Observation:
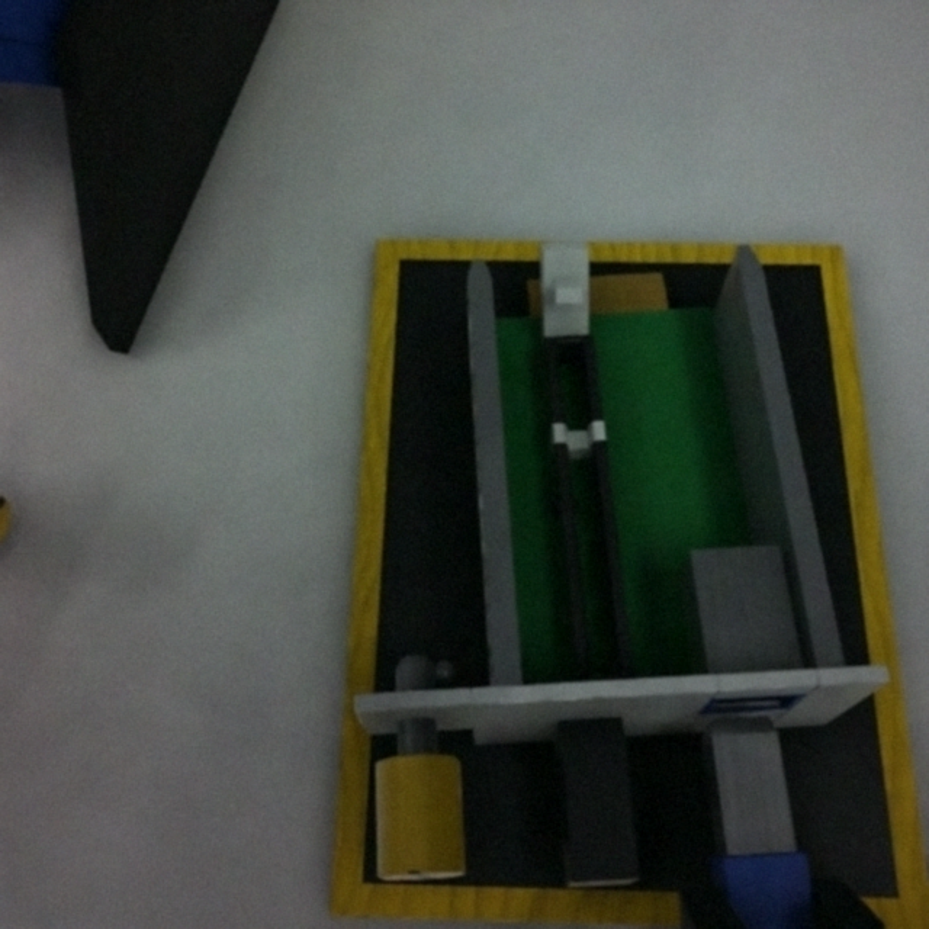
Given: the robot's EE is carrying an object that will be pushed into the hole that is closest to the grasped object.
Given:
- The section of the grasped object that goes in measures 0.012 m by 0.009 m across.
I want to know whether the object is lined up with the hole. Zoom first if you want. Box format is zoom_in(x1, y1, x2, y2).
zoom_in(540, 589, 880, 929)
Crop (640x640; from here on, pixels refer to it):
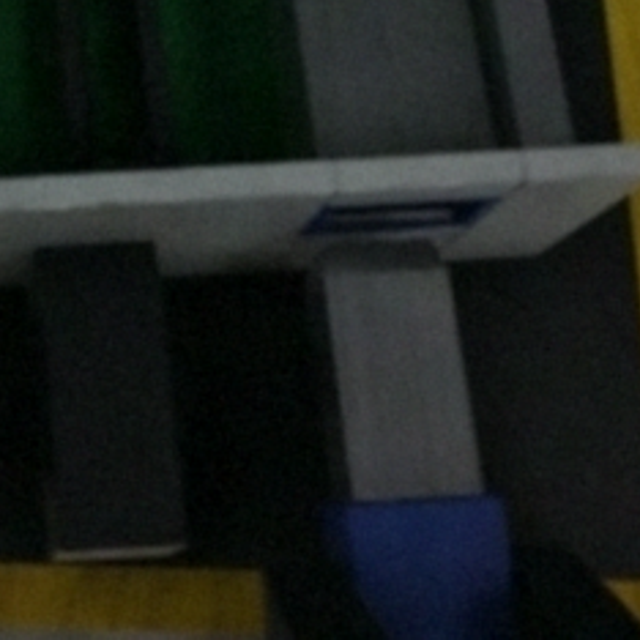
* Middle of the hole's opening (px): (398, 217)
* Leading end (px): (370, 245)
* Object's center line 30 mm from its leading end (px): (419, 582)
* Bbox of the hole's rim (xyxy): [318, 201, 483, 232]
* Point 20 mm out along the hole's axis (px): (435, 434)
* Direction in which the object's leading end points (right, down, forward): [-0.06, -0.93, 0.36]
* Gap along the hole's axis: 2.4 mm
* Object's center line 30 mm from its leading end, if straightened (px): (424, 581)
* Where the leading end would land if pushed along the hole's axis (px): (366, 221)
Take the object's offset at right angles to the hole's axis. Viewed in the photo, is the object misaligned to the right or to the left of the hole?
Left
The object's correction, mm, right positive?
3.1 mm
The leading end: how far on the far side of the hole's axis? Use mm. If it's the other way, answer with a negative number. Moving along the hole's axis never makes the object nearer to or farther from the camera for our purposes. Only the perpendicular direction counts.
+0.3
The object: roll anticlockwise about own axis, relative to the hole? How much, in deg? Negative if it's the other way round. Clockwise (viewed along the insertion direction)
+1
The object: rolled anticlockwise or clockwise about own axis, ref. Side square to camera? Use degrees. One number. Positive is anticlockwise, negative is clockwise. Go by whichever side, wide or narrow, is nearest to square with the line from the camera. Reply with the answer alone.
-13
